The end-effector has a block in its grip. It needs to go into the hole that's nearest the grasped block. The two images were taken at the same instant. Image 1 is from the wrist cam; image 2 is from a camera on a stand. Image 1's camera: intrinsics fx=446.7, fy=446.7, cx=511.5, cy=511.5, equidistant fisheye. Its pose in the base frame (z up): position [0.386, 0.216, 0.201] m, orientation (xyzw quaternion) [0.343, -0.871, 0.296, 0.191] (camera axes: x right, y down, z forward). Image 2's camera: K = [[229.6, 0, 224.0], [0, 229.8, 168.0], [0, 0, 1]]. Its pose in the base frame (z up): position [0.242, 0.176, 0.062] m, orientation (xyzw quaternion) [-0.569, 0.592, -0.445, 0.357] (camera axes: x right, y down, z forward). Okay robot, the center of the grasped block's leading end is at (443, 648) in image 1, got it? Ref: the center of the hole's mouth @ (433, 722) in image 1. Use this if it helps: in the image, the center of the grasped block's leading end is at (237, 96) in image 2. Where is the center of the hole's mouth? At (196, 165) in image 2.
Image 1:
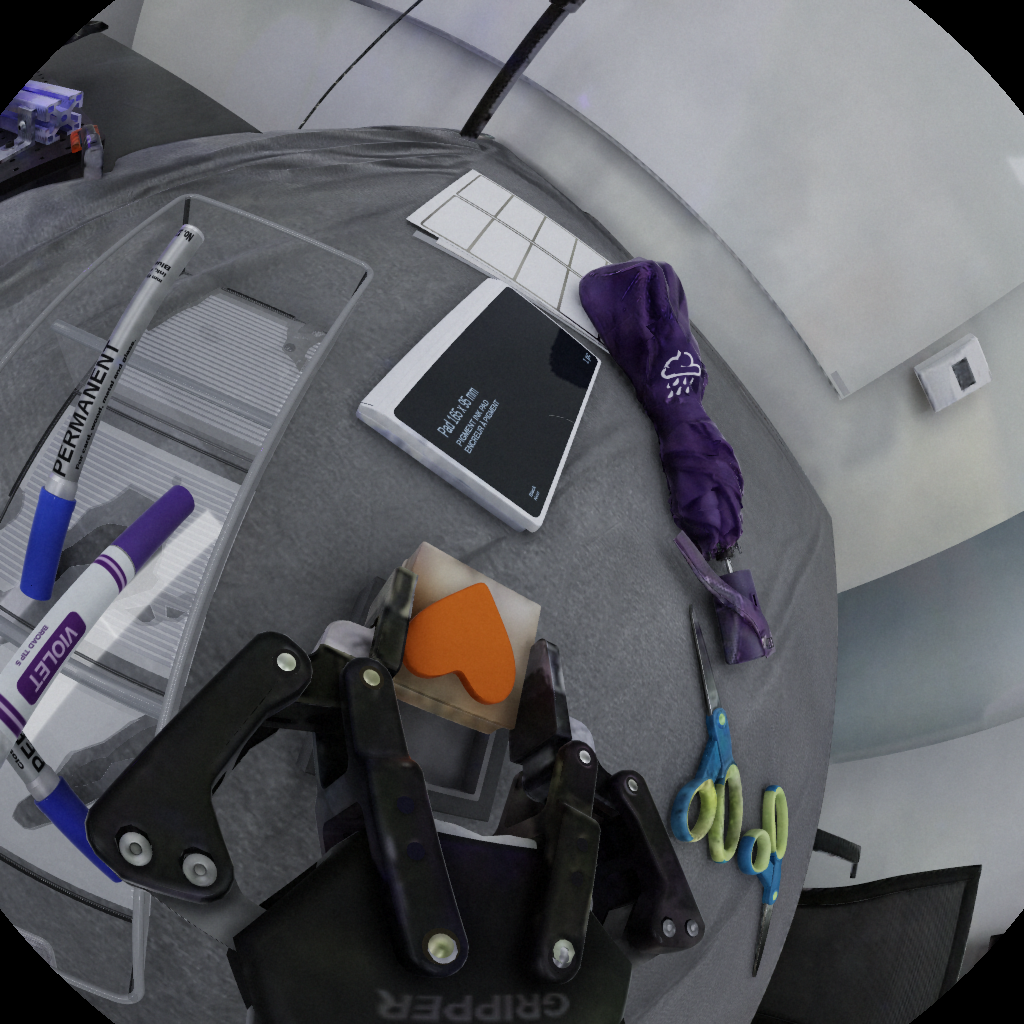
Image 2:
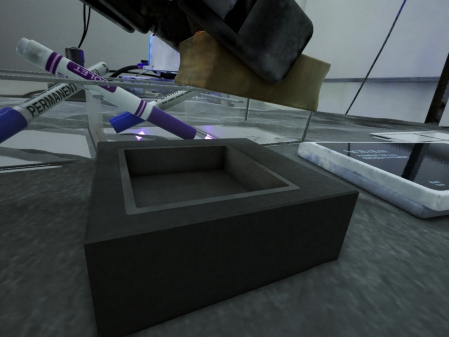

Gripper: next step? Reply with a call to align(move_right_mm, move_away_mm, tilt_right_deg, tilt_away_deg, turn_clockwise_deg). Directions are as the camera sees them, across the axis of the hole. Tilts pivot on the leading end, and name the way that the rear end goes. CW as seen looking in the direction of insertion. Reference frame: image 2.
align(-14.9, -23.2, -6, -3, -3)
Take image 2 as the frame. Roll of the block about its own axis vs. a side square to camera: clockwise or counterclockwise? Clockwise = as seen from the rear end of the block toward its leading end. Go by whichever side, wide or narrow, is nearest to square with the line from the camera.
Counterclockwise
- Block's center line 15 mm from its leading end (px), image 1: (464, 637)
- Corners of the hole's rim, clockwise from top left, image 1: (393, 641), (502, 685), (474, 794), (353, 760)
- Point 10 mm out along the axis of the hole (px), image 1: (443, 722)
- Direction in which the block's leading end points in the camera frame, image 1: [-0.56, 0.47, 0.68]
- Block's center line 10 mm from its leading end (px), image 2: (242, 72)
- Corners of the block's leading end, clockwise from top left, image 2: (173, 83), (205, 89), (317, 112), (255, 100)
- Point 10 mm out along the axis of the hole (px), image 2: (198, 140)
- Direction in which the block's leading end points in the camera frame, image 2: [-0.19, 0.93, 0.30]
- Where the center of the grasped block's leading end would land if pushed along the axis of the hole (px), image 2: (232, 151)
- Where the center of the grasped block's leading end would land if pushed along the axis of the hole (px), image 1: (417, 656)
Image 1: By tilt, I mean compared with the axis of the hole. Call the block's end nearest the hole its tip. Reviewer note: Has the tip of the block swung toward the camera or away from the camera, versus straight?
The tip has swung 3° toward the camera.
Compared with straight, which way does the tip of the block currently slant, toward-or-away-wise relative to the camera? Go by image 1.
Toward the camera
